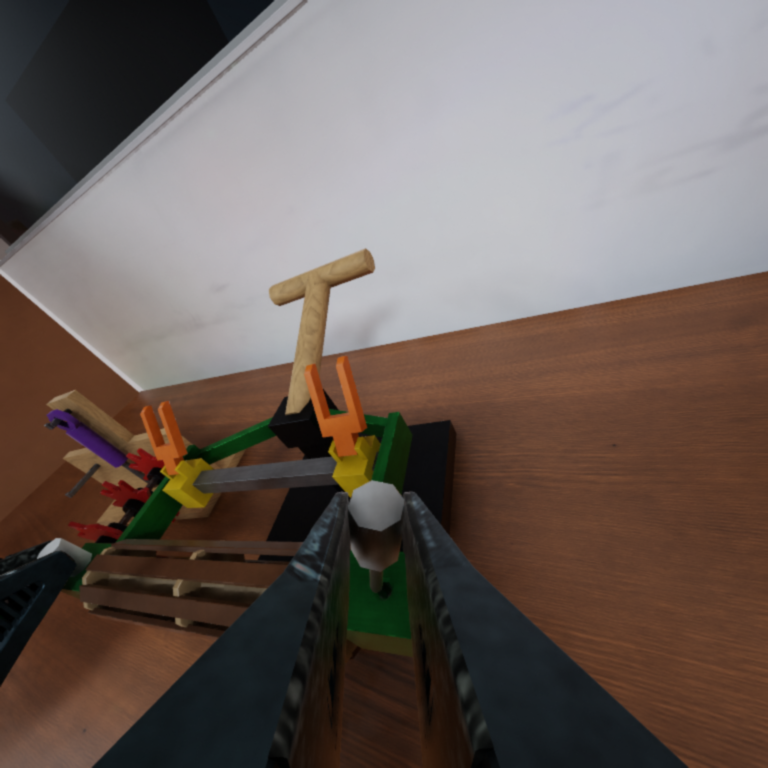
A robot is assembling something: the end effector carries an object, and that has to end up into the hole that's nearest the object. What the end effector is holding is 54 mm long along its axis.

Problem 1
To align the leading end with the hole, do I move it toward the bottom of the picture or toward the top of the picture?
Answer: up
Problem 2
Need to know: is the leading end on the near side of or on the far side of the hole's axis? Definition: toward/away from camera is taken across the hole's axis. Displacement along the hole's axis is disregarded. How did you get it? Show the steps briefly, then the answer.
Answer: Leading end at (376, 590), hole at (383, 589)
Gap along the axis ≈ 6.6 mm
Pushed straight in, it lands at (384, 597)
Its miss has a component of 5.0 px to the near side
Scale that way ≈ 2.47 px/mm
Offset = 5.0 / 2.47 = 2.0 mm
Answer: near side
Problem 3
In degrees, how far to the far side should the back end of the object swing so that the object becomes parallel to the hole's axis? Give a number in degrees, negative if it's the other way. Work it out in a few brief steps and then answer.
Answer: Leading end at (376, 590)
50 mm back along its center line: (376, 512)
If it were straight, that would be at (298, 520)
The difference has a component of 43.0 px to the near side
At about 2.72 px/mm, that's 43.0 / 2.72 = 15.8 mm
Its back end leans asin(15.8 / 50) = 18° that way, so its leading end points to the far side
Answer: +18
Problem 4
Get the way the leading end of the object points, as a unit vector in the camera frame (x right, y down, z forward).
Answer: [-0.01, 0.78, 0.62]
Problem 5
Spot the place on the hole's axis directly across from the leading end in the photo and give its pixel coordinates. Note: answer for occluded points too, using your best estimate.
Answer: (376, 582)
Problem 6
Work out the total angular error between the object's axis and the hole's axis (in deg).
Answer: 25°
